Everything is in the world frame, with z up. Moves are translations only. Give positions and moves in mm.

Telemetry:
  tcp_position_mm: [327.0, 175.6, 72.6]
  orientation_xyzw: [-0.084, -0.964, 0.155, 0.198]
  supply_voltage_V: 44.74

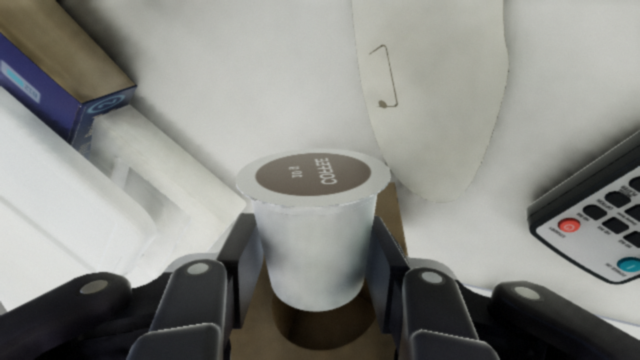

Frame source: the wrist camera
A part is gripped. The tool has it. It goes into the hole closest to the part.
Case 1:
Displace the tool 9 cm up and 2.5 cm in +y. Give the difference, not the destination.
[0.0, 25.0, 90.0]
